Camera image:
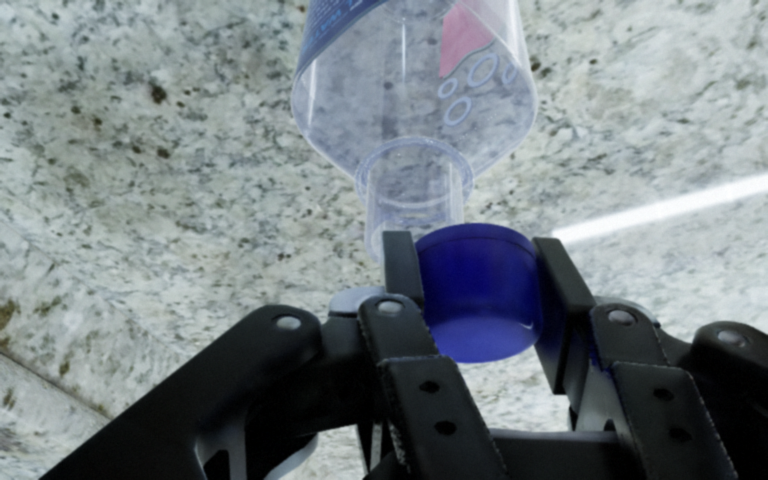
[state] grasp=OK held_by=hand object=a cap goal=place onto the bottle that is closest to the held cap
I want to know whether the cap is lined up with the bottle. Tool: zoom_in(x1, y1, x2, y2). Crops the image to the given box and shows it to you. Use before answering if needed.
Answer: zoom_in(250, 130, 580, 460)
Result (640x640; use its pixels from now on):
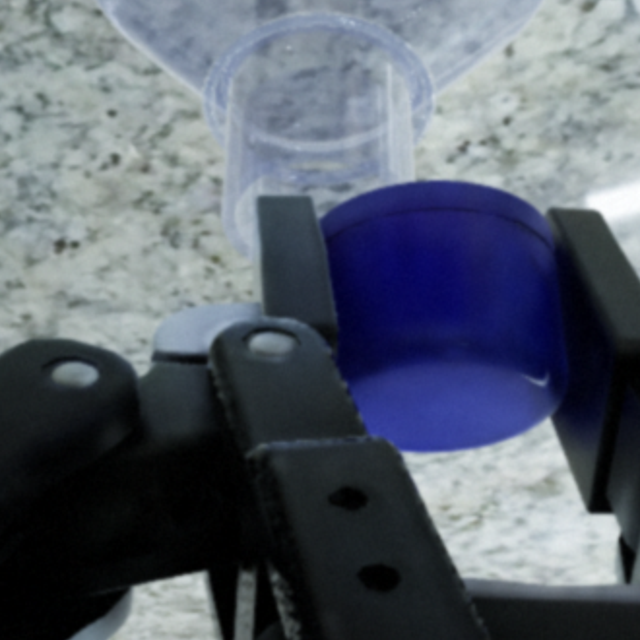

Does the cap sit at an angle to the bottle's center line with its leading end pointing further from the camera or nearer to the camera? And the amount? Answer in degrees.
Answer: Nearer, 8°

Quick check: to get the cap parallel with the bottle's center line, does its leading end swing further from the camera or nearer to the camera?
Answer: Further

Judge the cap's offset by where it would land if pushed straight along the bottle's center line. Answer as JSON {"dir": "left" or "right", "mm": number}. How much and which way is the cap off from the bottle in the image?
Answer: {"dir": "right", "mm": 13}
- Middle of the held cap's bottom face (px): (426, 249)
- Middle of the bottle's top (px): (319, 219)
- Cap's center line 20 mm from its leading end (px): (437, 394)
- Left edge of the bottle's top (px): (220, 222)
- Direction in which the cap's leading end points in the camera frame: [0.00, -0.84, 0.55]
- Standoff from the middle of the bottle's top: 5 mm
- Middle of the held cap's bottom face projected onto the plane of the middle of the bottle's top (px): (424, 220)
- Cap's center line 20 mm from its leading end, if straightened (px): (436, 382)
